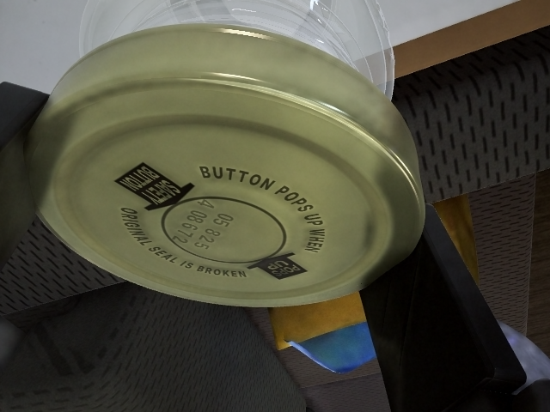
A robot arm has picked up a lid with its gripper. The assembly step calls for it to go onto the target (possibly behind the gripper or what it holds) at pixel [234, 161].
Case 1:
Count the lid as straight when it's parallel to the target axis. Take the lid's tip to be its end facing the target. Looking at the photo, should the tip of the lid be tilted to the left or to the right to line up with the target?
To the left.
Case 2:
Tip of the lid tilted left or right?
Right
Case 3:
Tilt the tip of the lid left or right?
Left
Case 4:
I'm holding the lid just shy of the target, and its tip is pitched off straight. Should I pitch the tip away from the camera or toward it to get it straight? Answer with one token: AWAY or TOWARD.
AWAY
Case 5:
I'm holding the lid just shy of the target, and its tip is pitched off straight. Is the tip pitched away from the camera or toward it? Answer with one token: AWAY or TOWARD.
TOWARD
